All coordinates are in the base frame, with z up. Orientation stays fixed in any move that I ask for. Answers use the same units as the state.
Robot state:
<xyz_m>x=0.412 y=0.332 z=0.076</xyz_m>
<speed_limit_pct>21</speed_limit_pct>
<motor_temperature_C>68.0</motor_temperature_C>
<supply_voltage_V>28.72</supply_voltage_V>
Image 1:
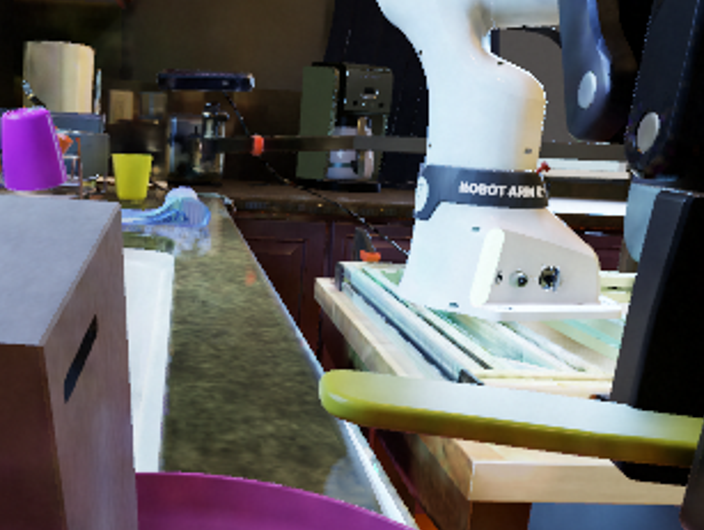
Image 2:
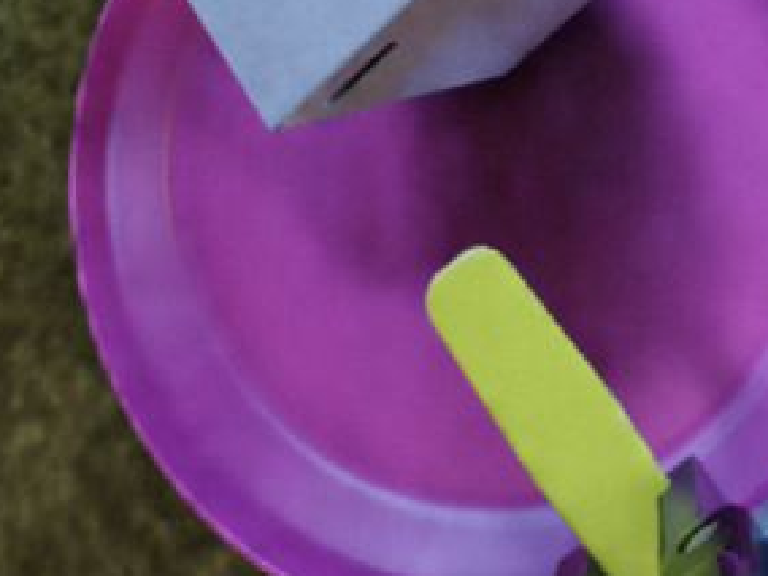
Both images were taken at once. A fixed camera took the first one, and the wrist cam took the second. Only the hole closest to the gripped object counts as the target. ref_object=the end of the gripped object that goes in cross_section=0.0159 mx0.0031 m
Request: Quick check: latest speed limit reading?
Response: 21%
